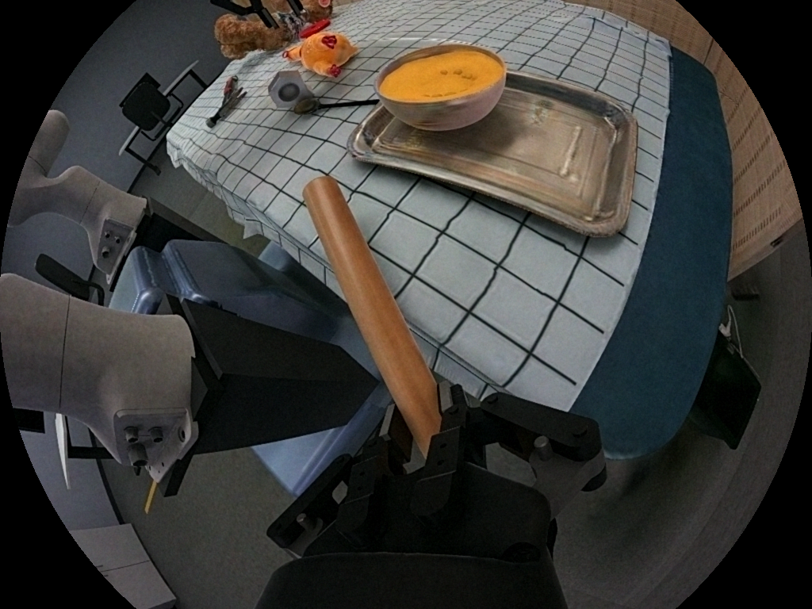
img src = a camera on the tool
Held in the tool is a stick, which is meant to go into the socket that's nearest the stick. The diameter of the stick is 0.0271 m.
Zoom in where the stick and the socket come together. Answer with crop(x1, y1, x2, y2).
crop(150, 50, 440, 340)
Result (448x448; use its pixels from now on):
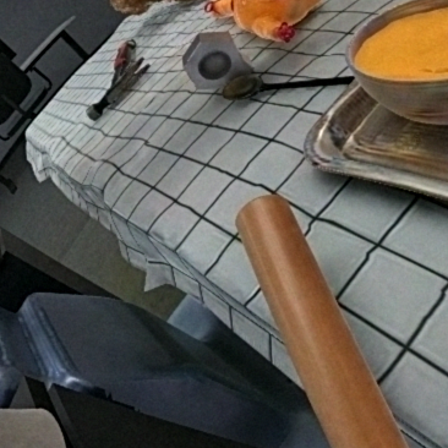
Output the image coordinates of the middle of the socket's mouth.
(214, 65)
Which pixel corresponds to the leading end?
(261, 213)
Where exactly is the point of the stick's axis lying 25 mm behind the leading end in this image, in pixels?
(279, 252)
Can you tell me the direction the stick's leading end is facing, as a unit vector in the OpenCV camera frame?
[-0.44, -0.88, 0.15]
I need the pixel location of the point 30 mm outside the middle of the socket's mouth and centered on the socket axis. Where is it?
(217, 76)
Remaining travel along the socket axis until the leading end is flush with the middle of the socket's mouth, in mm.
Can't tell exactly at this size: probably 223 to 267 mm. A closer look would settle it.
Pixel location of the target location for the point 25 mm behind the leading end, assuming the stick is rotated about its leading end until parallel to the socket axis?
(273, 247)
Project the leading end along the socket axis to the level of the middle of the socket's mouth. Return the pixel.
(212, 56)
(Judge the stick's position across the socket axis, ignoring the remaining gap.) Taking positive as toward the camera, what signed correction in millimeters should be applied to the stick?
-10.1 mm
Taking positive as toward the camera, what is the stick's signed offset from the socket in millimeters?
+10.1 mm
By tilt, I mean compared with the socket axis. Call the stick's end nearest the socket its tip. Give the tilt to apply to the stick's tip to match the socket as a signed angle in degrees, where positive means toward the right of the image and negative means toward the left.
+4°
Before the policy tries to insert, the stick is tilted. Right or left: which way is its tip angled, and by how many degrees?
Left, 4 degrees
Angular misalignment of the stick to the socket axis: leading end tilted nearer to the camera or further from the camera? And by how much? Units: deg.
12° nearer
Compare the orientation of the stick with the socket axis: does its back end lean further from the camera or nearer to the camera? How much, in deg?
12° further
